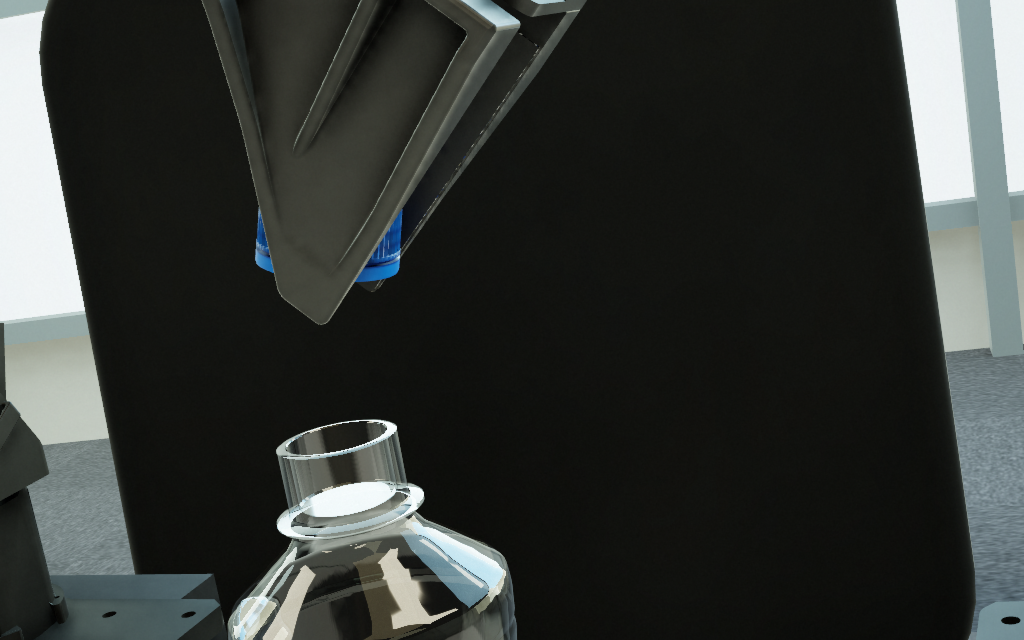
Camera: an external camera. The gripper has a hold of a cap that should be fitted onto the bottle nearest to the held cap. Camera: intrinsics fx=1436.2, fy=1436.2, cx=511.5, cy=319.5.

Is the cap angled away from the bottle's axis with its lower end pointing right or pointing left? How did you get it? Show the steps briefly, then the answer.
Lower end at (327, 265)
10 mm back along its center line: (330, 221)
If it were straight, that would be at (319, 221)
The difference has a component of 11.0 px right
At about 4.52 px/mm, that's 11.0 / 4.52 = 2.4 mm
Its rear end leans asin(2.4 / 10) = 14° that way, so its lower end points left
=> Left
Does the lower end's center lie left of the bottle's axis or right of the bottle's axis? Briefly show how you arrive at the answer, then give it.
Lower end at (327, 265), bottle at (336, 437)
Gap along the axis ≈ 35.2 mm
Pushed straight on, it lands at (356, 414)
Its miss has a component of 24.8 px right
Scale that way ≈ 4.5 px/mm
Offset = 24.8 / 4.5 = 5.5 mm
=> Right
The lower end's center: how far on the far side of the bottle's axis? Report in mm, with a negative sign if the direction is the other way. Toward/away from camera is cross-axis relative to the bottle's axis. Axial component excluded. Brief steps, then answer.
Lower end at (327, 265), bottle at (336, 437)
Gap along the axis ≈ 35.2 mm
Pushed straight on, it lands at (356, 414)
Its miss has a component of 18.5 px away from the camera
Scale that way ≈ 1.14 px/mm
Offset = 18.5 / 1.14 = 16.2 mm
=> +16.2
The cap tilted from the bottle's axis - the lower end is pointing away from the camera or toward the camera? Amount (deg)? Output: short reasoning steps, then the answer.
If it were straight, the cap would be seen about 82° from end-on
It's seen about 77° from end-on
Its rear end leans 82 - 77 = 5° toward the camera, so its lower end points away from the camera
=> Away, 5 deg
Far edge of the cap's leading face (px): (325, 249)
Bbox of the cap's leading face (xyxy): [255, 249, 398, 282]
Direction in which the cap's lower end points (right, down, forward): [-0.09, 0.96, 0.25]
